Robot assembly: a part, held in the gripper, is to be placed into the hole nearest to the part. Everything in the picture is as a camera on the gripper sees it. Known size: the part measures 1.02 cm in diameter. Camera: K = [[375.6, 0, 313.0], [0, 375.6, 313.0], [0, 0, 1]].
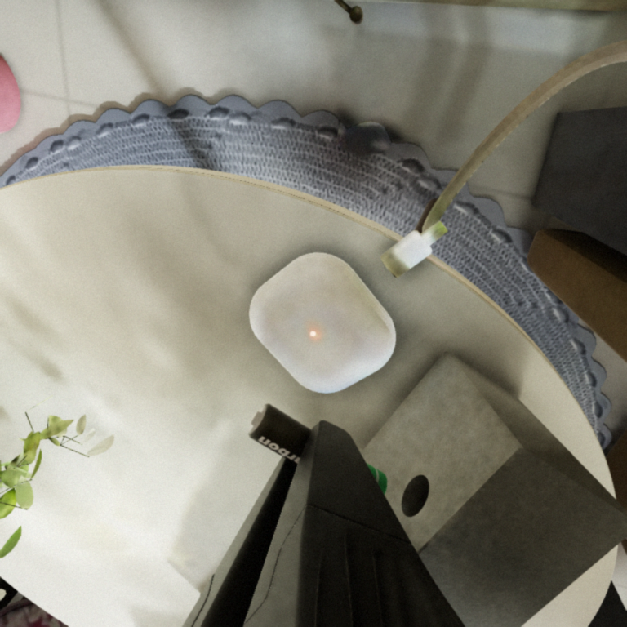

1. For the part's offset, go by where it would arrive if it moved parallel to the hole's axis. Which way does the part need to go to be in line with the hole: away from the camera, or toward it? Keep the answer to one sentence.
It needs to go away from the camera.

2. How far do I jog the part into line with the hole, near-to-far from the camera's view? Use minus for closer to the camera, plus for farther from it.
+1.0 mm

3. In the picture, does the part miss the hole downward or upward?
It misses downward in the picture.

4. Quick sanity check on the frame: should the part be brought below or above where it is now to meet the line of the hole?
Above

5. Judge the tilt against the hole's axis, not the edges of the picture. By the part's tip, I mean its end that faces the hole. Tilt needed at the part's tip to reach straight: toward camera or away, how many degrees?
Toward, 8°
